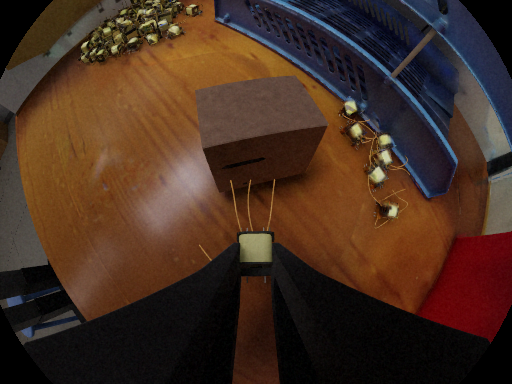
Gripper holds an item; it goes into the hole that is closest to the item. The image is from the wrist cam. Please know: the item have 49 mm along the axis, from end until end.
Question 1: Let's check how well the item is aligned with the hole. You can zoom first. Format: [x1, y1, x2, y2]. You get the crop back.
[170, 110, 380, 320]
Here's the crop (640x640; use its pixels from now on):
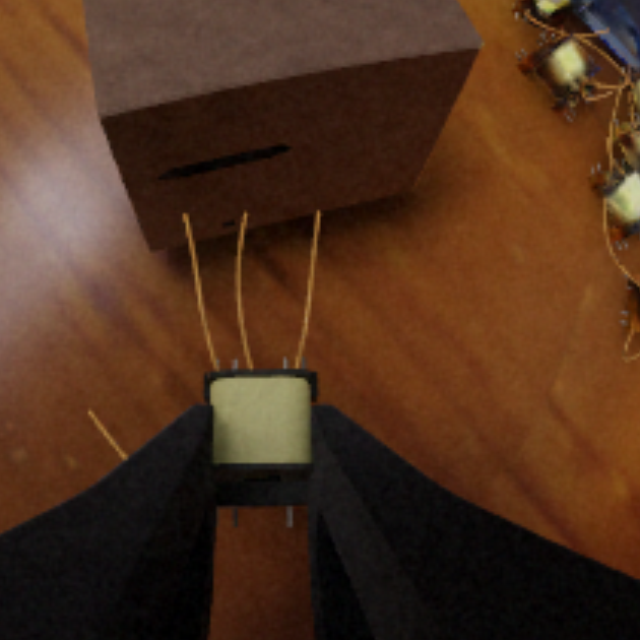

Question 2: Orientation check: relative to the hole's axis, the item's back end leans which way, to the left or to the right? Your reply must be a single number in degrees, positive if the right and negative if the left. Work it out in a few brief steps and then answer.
Leading end at [252, 212]
30 mm back along its center line: [253, 389]
If it were straight, that would be at [304, 389]
The difference has a component of 48.1 px to the left
At about 6.95 px/mm, that's 48.1 / 6.95 = 6.9 mm
Its back end leans asin(6.9 / 30) = 13° that way, so its leading end points to the right
Answer: -13

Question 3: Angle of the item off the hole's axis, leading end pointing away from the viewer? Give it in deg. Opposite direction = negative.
+10

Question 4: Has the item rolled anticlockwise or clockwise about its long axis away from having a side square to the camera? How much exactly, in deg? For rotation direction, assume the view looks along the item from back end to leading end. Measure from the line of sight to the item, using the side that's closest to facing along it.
anticlockwise, 2°
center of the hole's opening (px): [225, 162]
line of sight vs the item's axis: 55°
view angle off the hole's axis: 59°
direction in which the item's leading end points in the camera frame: [-0.01, -0.85, 0.52]

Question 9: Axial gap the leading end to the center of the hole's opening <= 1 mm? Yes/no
no
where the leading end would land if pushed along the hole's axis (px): [236, 159]
